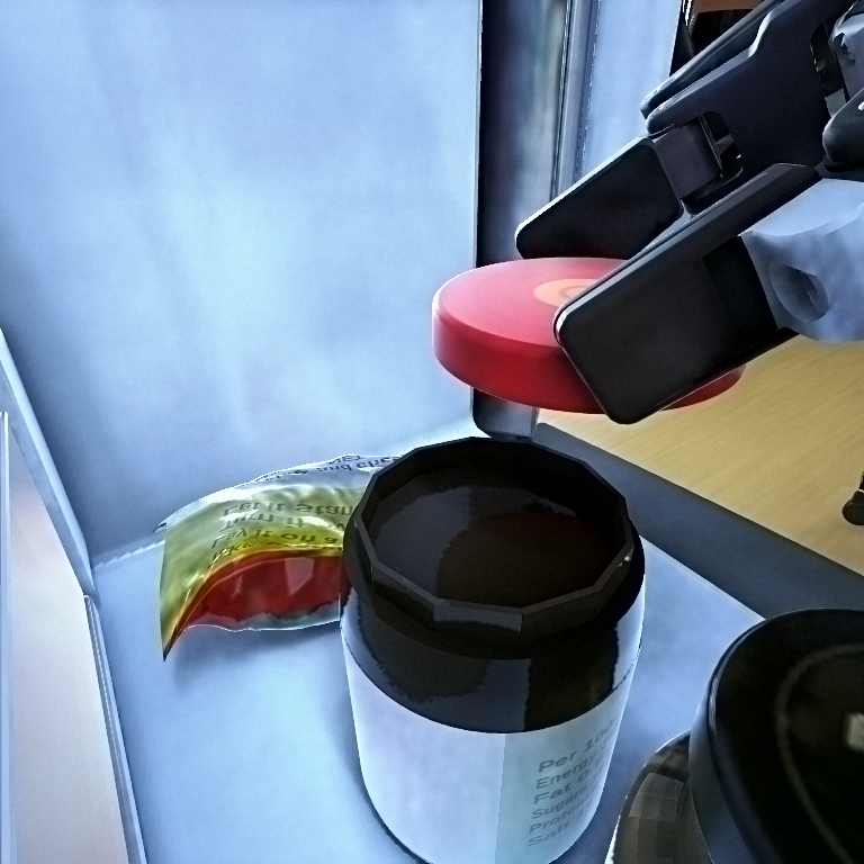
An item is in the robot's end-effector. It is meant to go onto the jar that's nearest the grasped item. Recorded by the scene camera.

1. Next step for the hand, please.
Shift the item 15.4 mm to the left and 24.4 mm toward the viewer. Then push it straight on.
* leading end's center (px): [579, 343]
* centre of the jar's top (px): [491, 506]
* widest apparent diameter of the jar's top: 278 px
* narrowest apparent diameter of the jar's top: 174 px
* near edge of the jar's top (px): [471, 613]
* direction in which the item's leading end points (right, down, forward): [0.03, 0.85, 0.52]
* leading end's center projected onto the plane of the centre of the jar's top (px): [566, 452]
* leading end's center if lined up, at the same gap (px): [497, 386]
